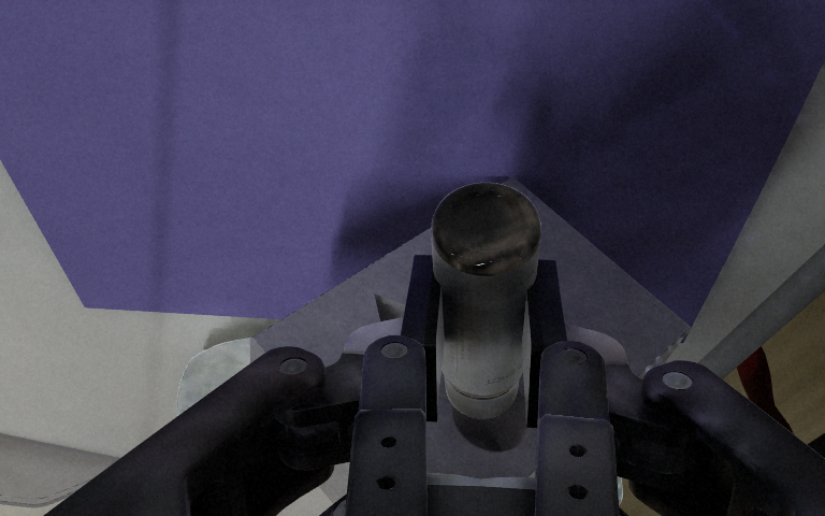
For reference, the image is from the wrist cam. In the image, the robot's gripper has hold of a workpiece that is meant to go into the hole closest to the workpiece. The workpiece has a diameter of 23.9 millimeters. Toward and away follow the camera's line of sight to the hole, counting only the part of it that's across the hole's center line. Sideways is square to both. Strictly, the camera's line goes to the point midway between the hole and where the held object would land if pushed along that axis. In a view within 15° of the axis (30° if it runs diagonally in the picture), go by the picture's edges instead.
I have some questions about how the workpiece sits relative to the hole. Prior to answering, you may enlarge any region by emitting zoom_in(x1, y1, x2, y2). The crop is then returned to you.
zoom_in(220, 76, 660, 516)
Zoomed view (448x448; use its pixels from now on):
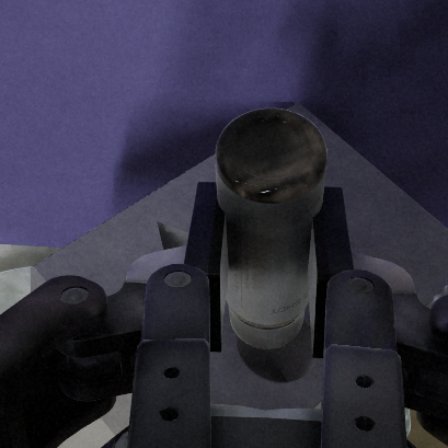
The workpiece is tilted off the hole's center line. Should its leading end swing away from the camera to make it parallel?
No
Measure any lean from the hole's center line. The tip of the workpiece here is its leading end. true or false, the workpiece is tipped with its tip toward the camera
false
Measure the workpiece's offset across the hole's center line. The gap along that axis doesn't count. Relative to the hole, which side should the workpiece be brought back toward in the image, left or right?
Right
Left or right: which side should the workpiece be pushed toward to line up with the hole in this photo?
right
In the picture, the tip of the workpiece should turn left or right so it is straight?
left
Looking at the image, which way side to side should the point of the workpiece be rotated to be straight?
Left
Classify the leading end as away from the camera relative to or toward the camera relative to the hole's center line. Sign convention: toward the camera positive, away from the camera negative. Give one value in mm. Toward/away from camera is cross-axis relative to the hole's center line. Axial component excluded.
+12.4
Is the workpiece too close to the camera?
Yes.
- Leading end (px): (266, 316)
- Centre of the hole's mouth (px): (277, 343)
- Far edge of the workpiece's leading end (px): (279, 286)
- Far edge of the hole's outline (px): (291, 311)
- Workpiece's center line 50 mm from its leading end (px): (268, 219)
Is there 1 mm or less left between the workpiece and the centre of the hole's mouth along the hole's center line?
No
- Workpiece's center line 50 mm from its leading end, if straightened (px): (312, 214)
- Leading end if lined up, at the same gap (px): (301, 293)
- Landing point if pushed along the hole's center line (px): (244, 365)
